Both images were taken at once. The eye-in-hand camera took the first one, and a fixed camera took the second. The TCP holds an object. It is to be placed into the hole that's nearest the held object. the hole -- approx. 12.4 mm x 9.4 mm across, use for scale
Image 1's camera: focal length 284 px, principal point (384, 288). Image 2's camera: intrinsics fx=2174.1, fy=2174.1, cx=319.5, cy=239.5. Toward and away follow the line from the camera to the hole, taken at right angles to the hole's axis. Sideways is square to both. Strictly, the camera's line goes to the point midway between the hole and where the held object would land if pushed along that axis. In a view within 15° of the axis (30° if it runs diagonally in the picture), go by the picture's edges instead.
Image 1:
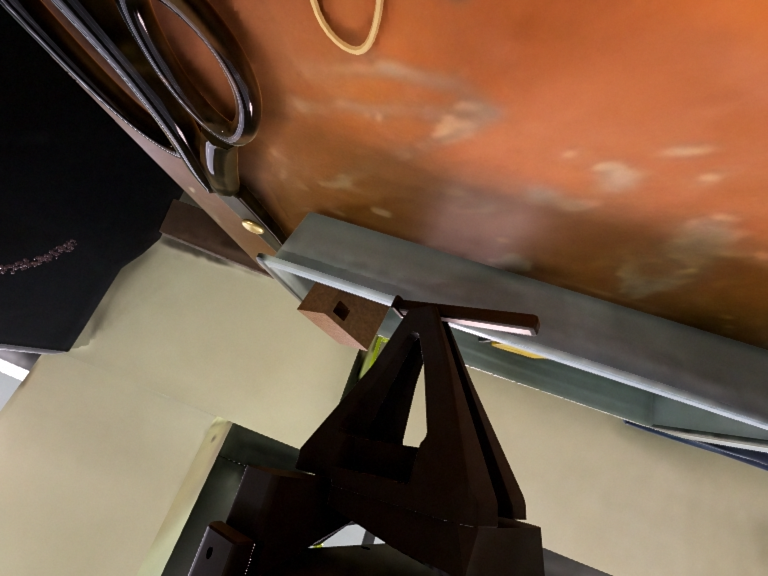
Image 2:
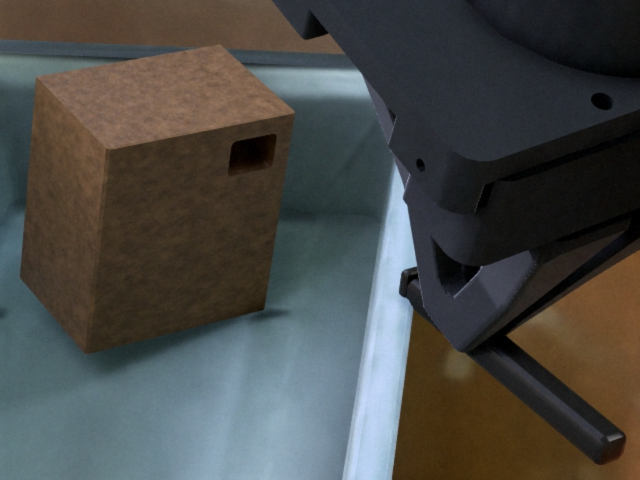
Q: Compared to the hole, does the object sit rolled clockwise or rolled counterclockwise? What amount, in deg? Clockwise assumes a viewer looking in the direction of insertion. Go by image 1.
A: Counterclockwise, 1°
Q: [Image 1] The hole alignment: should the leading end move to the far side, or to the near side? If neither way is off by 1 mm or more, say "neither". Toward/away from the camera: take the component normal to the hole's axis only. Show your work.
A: Image 1: leading end at (397, 306), hole at (341, 310)
Image 2: leading end at (418, 278), hole at (252, 154)
Let g be the gap along the axis, d the offset away from image 1's camera, and s the offset downward in image 1
s ≈ -6.4 mm
In image 1 it looks 28.8 mm out along the axis: 0.63 g + 0.78 d + 0.02 s = 28.8
In image 2 it looks 44.8 mm out along the axis: 0.71 g - 0.18 d - 0.68 s = 44.8
Solving: g = 55.1 mm, d = -7.4 mm
So: Far side
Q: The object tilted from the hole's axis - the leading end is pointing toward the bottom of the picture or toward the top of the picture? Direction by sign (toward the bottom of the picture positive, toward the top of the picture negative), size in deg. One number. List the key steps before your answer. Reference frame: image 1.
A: Leading end at (397, 306)
50 mm back along its center line: (488, 318)
If it were straight, that would be at (490, 314)
The difference has a component of 4.3 px toward the bottom of the picture
At about 2.46 px/mm, that's 4.3 / 2.46 = 1.7 mm
Its back end leans asin(1.7 / 50) = 2° that way, so its leading end points toward the top of the picture
So: -2
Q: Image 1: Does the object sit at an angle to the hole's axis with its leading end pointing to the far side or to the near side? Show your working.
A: If it were straight, the object would be seen about 50° from end-on
It's seen about 48° from end-on
Its back end leans 50 - 48 = 2° to the near side, so its leading end points to the far side
So: Far side
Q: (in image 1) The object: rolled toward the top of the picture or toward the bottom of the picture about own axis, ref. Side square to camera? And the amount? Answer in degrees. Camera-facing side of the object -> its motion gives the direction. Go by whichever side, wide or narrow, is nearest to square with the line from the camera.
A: Up, 29°
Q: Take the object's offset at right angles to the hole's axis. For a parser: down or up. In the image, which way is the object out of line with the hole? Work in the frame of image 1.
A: up
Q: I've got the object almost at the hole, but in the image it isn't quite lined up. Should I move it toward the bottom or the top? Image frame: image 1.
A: bottom
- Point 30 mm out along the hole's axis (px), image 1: (372, 314)
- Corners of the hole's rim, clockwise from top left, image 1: (339, 299), (350, 310), (343, 321), (332, 311)
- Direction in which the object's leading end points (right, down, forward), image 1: [-0.70, -0.06, 0.71]
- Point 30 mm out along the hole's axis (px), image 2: (322, 220)
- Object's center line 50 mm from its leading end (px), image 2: (563, 399)
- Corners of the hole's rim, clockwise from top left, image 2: (232, 142), (277, 132), (272, 167), (227, 176)
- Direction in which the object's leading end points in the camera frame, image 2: [-0.56, -0.48, 0.68]
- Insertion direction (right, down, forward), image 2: [-0.54, -0.52, 0.66]
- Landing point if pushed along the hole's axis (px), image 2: (284, 155)
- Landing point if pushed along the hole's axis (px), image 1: (334, 300)
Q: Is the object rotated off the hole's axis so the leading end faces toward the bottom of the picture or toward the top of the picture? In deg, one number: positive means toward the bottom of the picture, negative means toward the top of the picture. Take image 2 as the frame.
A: 2
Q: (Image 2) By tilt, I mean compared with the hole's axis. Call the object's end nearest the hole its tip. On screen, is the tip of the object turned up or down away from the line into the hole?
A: down
